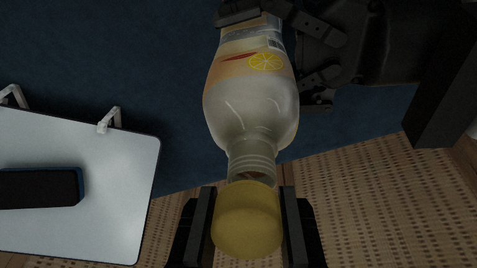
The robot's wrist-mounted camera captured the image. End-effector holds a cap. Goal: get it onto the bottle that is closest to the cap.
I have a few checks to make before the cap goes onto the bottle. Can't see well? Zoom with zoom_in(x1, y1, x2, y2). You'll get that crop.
zoom_in(190, 128, 330, 268)
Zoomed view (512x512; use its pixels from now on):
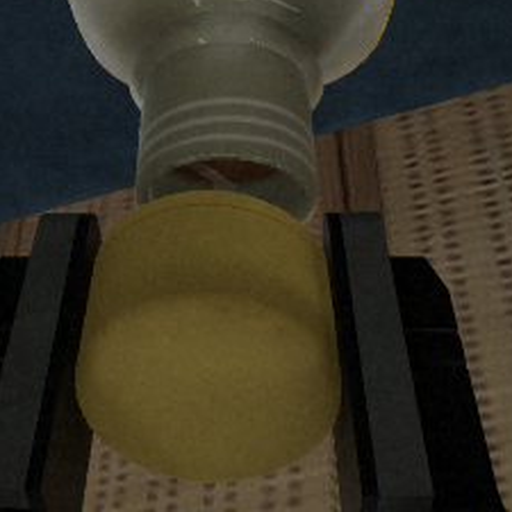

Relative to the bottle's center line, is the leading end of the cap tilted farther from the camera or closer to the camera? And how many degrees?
farther, 19 degrees

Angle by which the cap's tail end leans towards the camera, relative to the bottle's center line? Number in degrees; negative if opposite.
19

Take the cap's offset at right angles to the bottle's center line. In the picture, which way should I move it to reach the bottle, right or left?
right

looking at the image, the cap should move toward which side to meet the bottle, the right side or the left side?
the right side

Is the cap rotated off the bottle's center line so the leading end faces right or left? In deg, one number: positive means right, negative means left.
1

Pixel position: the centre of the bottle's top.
(225, 203)

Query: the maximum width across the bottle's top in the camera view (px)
183 px

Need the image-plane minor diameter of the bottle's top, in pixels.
96 px

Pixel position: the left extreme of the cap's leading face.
(93, 278)

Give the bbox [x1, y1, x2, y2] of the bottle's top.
[134, 152, 317, 248]

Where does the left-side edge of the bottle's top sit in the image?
(133, 201)

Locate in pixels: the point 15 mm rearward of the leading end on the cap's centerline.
(208, 375)

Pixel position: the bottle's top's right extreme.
(318, 205)

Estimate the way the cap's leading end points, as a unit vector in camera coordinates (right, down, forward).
[0.06, -0.47, 0.88]

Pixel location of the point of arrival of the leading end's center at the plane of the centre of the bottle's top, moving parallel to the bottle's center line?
(212, 196)
